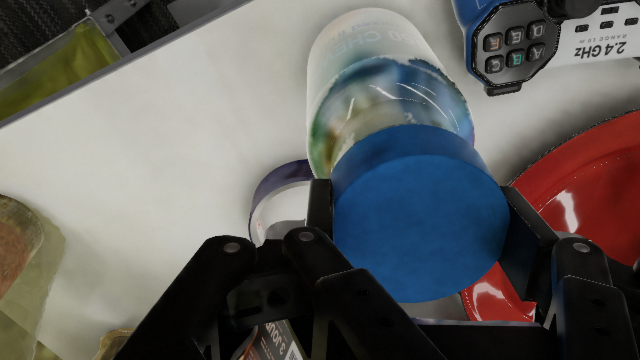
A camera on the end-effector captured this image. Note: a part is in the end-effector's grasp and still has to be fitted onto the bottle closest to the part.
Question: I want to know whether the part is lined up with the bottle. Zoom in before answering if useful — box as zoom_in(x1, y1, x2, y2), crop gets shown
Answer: zoom_in(270, 70, 540, 340)
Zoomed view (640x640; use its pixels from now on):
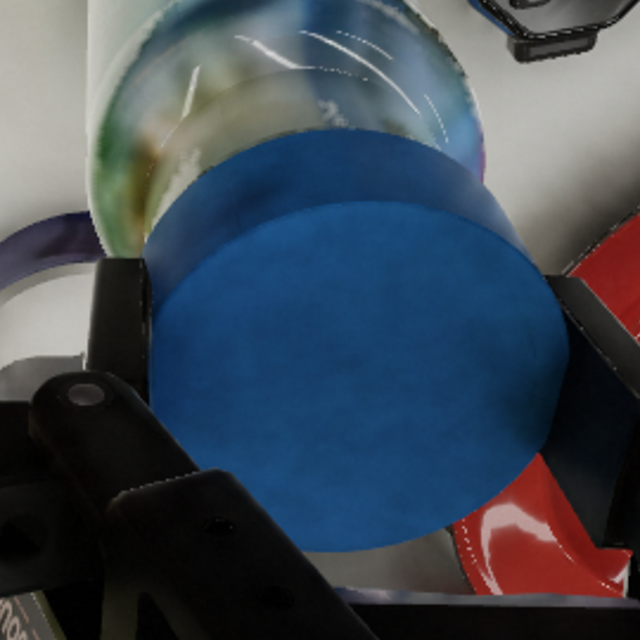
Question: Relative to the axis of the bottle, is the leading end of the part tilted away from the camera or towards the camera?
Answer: away
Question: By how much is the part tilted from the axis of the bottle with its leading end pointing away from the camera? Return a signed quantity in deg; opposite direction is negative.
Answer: 3.4
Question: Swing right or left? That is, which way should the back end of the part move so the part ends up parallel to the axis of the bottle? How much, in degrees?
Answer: 0.2° right
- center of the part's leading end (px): [323, 307]
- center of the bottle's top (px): [312, 275]
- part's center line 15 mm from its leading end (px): [340, 364]
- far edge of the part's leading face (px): [366, 450]
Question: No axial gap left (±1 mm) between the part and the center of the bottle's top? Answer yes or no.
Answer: no
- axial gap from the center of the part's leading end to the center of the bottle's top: 7 mm
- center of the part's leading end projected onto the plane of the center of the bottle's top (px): [316, 281]
